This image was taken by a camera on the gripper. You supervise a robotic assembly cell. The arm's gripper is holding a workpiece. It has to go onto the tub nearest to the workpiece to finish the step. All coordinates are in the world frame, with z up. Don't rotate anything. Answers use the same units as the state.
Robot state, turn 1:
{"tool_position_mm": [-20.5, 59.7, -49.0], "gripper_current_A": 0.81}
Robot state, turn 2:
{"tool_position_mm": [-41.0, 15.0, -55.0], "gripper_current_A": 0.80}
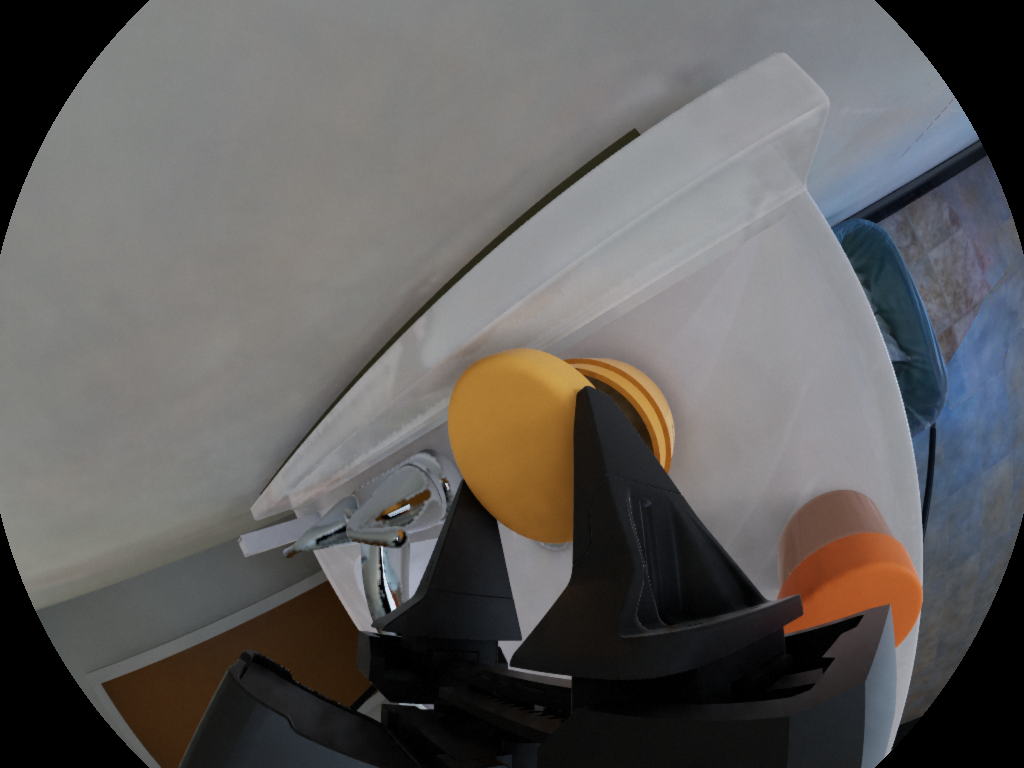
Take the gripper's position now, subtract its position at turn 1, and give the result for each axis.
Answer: [-20.5, -44.7, -6.0]

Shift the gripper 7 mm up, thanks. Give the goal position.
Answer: [-41.0, 15.0, -48.0]

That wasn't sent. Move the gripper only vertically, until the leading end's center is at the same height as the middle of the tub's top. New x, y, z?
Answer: [-41.0, 15.0, -61.2]
